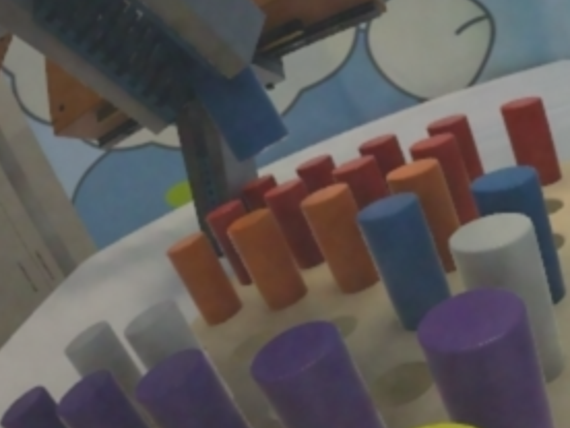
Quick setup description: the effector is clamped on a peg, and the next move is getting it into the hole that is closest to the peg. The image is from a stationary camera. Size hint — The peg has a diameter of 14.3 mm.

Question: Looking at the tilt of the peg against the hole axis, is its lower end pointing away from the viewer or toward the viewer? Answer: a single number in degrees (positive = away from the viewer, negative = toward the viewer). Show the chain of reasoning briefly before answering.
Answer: If it were straight, the peg would be seen about 84° from end-on
It's seen about 92° from end-on
Its upper end leans 92 - 84 = 8° away from the viewer, so its lower end points toward the viewer
Answer: -8
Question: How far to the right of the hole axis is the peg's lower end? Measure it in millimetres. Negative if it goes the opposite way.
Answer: 4.3
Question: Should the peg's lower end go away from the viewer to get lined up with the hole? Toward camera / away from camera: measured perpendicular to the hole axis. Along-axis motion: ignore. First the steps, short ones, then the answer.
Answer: Lower end at (265, 149), hole at (332, 331)
Gap along the axis ≈ 48.5 mm
Pushed straight in, it lands at (342, 314)
Its miss has a component of 10.7 px away from the viewer
Scale that way ≈ 1.62 px/mm
Offset = 10.7 / 1.62 = 6.6 mm
Answer: no
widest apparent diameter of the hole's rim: 54 px
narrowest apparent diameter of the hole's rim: 23 px
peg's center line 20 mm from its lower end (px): (224, 80)
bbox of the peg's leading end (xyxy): [239, 134, 291, 165]
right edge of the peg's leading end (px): (291, 134)
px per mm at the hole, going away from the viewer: 1.7
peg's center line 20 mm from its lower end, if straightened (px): (231, 75)
